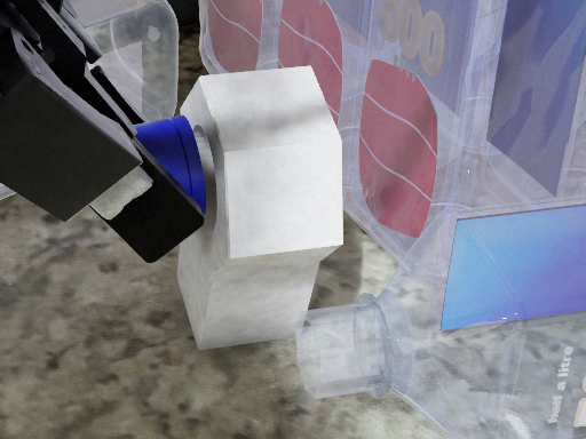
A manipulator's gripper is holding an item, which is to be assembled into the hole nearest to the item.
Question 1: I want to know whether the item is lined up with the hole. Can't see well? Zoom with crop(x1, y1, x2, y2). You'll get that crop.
crop(70, 60, 320, 310)
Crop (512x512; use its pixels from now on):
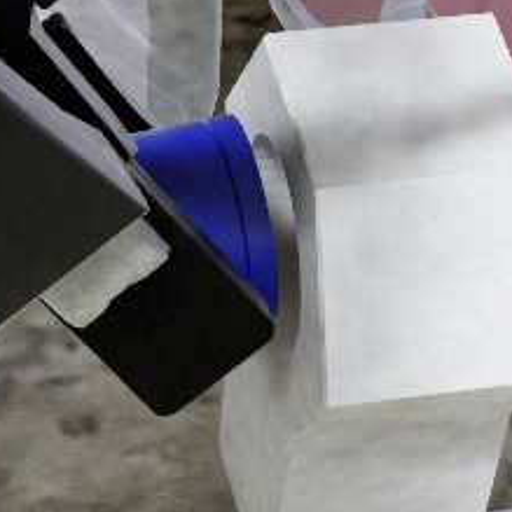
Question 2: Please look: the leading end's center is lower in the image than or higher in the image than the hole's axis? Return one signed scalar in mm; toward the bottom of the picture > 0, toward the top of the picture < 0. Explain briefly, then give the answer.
Leading end at (250, 218), hole at (272, 245)
Gap along the axis ≈ 3.1 mm
Pushed straight in, it lands at (270, 216)
Its miss has a component of 29.3 px toward the top of the picture
Scale that way ≈ 6.76 px/mm
Offset = 29.3 / 6.76 = 4.3 mm
So: -4.3
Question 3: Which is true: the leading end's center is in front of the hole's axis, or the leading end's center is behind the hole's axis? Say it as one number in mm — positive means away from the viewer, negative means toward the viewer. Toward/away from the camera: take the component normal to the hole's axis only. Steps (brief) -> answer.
Leading end at (250, 218), hole at (272, 245)
Gap along the axis ≈ 3.1 mm
Pushed straight in, it lands at (270, 216)
Its miss has a component of 1.2 px toward the viewer
Scale that way ≈ 1.48 px/mm
Offset = 1.2 / 1.48 = 0.8 mm
So: -0.8
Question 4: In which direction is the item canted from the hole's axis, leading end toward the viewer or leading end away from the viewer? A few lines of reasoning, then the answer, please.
Leading end at (250, 218)
10 mm back along its center line: (184, 231)
If it were straight, that would be at (183, 225)
The difference has a component of 0.4 px away from the viewer
At about 1.31 px/mm, that's 0.4 / 1.31 = 0.3 mm
Its rear end leans asin(0.3 / 10) = 2° that way, so its leading end points toward the viewer
So: toward
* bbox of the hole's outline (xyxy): [245, 133, 300, 357]
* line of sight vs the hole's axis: 77 degrees
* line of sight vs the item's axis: 80 degrees
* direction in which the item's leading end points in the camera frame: [0.95, -0.20, 0.24]
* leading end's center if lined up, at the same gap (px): (252, 248)
